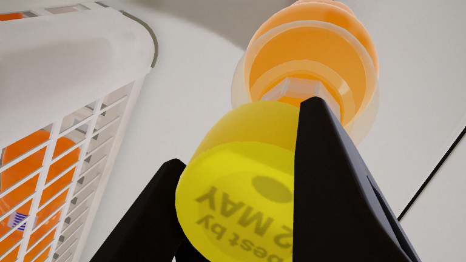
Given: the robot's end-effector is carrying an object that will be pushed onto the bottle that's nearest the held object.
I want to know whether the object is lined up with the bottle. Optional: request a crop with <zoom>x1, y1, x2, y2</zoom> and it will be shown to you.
<zoom>160, 0, 380, 220</zoom>
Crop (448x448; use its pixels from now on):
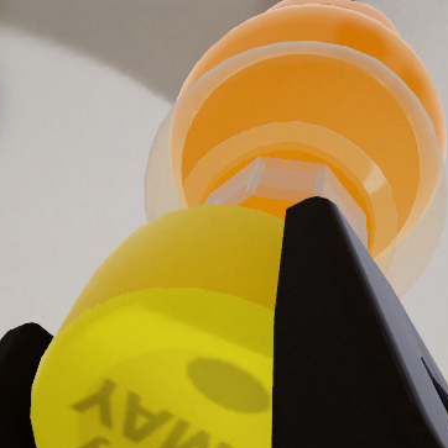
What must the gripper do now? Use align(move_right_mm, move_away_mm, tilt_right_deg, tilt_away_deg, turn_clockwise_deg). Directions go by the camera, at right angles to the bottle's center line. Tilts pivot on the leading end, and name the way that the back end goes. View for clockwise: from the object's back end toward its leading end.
align(3.3, 0.6, 0, -5, 0)
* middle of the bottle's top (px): (273, 272)
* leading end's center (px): (224, 334)
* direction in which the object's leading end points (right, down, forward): [0.23, -0.41, 0.88]
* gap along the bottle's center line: 22 mm
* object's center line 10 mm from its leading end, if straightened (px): (208, 381)
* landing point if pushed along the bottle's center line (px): (248, 261)
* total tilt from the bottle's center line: 5°
